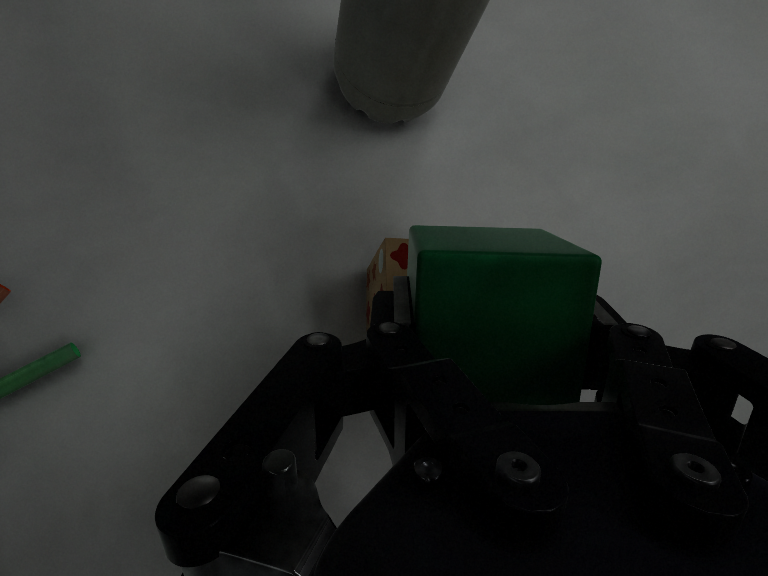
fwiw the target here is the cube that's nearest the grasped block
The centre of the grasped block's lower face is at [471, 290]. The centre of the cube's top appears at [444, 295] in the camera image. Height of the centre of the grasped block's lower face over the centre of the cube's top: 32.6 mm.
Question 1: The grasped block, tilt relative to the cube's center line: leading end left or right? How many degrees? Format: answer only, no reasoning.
Right, 10°

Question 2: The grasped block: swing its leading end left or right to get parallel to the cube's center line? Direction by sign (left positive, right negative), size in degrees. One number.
10

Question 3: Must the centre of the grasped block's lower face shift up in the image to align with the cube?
Yes

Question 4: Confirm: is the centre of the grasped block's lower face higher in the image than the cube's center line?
No

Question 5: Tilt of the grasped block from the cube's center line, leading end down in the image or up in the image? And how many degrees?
Up, 30°

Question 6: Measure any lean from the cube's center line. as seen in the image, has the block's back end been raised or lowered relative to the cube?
it's been lowered.

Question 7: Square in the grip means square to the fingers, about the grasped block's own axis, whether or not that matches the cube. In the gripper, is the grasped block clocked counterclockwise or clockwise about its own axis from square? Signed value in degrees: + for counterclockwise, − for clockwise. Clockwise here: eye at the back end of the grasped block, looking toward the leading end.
-1
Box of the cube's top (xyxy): [385, 236, 503, 355]
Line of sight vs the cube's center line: 23°
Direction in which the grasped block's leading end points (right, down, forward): [0.00, -0.28, 0.96]
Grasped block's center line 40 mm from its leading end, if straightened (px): [522, 260]
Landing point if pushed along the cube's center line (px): [443, 307]
